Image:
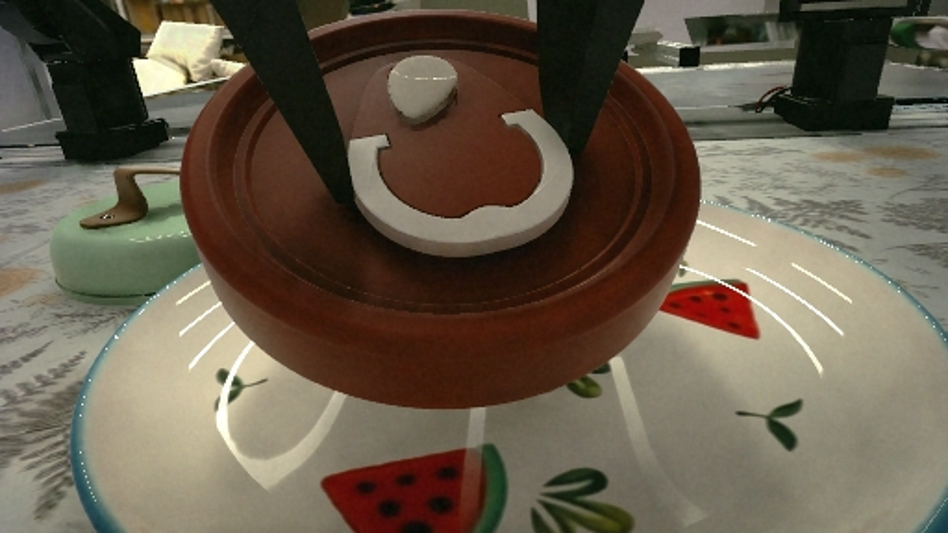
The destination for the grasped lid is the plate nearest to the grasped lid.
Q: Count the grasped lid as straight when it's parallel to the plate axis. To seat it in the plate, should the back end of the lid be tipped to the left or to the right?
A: left
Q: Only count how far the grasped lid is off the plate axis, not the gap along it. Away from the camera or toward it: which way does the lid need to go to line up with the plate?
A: away
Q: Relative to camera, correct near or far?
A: Far
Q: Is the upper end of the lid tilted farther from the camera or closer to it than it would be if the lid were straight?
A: closer
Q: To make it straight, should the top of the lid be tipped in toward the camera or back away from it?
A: It should be tipped 27.3 degrees back away from the camera.
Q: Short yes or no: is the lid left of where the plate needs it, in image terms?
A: Yes
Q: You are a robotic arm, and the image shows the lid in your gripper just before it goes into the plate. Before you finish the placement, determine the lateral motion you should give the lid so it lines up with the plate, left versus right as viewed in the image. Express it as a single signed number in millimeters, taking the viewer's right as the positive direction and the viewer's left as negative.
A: +13.2 mm
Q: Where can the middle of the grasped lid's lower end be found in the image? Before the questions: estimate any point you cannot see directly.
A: [446, 192]
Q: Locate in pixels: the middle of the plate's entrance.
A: [501, 281]
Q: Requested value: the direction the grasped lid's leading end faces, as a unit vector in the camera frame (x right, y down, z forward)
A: [-0.04, 0.62, 0.78]
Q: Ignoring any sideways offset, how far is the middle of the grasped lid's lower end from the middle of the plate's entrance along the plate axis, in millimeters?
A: 28.1 mm
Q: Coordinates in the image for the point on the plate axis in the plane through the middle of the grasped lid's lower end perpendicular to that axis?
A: [497, 185]
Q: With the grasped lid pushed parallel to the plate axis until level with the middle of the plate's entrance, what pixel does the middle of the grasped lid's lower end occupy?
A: [454, 290]
